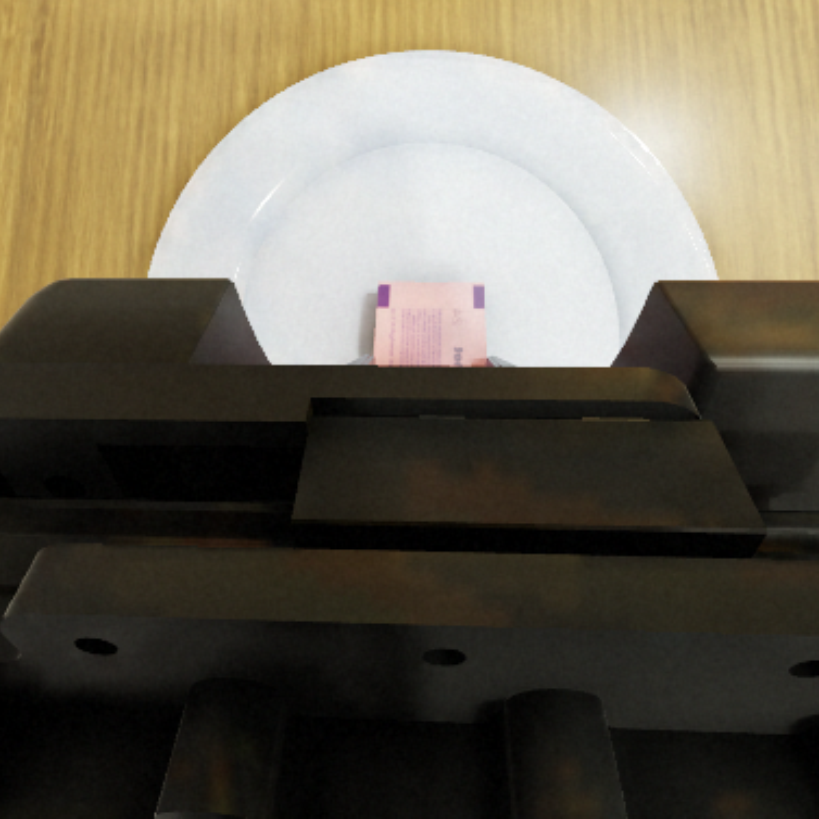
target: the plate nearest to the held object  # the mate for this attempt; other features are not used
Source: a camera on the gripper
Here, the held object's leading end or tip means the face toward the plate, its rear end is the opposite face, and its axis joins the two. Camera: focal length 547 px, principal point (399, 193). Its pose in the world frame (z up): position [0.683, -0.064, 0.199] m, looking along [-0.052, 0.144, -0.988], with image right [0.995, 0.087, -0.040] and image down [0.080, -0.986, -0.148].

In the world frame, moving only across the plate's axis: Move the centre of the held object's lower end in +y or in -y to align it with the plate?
+y
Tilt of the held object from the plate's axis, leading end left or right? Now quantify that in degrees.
Hard to tell from this view: probably between 18° left and 10° right. I'd look again from closer, or from another side.
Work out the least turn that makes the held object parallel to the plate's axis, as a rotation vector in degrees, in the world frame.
[8, 1, 0]
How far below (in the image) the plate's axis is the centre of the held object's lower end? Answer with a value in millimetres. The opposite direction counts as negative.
+15.4
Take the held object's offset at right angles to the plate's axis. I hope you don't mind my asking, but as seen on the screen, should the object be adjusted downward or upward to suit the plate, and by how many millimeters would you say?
Upward, 15.4 mm
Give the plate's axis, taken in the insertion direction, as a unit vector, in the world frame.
[0.00, 0.00, -1.00]
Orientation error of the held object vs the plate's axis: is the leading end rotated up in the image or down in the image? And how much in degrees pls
Can't tell exactly from this view: somewhere between 5° down and 32° down. A closer look or another angle would help.
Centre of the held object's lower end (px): (430, 385)
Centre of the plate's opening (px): (427, 328)
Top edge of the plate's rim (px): (425, 74)
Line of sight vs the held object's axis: 3°
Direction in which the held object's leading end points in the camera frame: [0.04, 0.29, 0.96]
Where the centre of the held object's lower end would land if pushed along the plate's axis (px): (430, 378)
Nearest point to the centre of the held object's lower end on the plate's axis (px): (427, 332)
